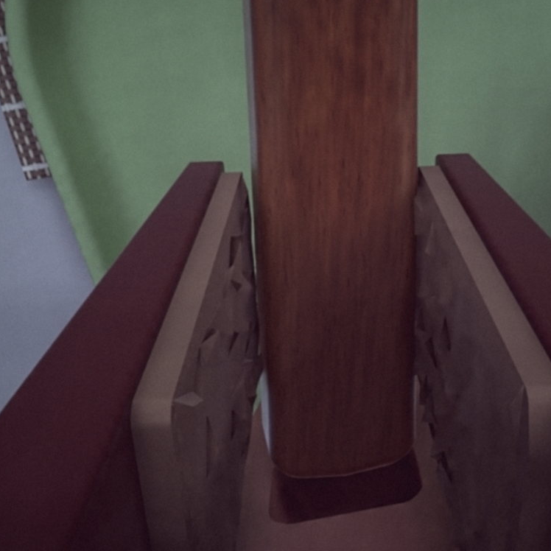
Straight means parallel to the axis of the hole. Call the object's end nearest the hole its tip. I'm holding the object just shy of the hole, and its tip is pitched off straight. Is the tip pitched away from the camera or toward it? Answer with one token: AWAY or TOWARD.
AWAY
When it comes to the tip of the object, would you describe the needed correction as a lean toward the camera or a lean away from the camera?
Toward
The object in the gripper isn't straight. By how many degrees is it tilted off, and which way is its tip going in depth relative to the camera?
1.9°, tip away from the camera
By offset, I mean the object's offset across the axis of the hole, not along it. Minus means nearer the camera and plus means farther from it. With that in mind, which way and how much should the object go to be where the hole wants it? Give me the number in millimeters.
+0.8 mm
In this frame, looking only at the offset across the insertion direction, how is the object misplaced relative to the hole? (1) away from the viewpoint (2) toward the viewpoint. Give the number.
2
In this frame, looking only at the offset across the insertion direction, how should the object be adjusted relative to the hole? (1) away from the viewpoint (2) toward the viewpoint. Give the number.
1
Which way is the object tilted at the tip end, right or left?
Left
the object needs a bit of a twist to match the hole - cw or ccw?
cw
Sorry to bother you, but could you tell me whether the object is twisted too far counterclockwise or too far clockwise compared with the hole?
Counterclockwise
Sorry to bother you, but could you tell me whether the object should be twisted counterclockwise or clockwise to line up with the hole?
Clockwise
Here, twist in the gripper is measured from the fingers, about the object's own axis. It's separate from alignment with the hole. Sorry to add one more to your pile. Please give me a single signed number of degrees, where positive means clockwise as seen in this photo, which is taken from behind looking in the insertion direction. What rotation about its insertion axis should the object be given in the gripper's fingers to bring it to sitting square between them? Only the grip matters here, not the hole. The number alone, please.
11.0
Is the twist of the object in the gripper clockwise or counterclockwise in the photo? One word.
counterclockwise
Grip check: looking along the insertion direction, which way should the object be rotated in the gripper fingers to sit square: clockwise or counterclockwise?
Clockwise
